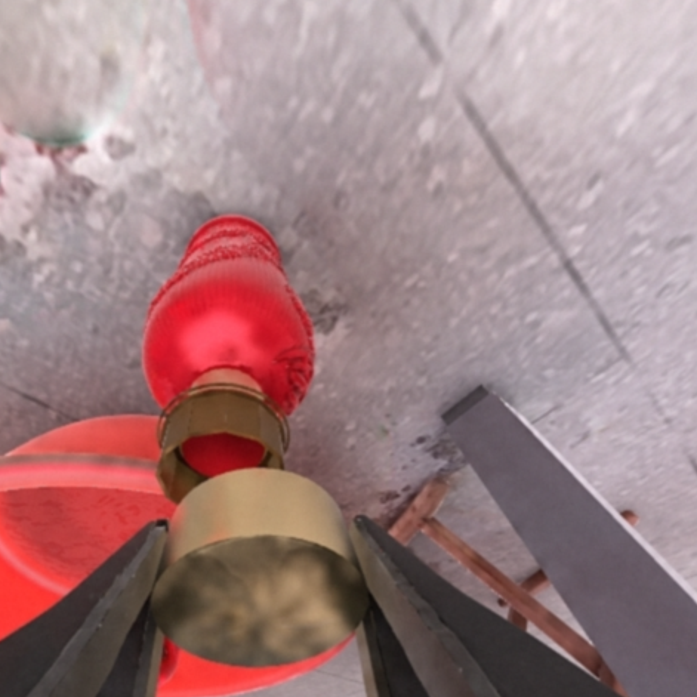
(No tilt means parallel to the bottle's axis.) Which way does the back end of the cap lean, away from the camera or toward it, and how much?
Toward the camera, 8 degrees.
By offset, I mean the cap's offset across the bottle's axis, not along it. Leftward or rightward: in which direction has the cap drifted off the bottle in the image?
Rightward
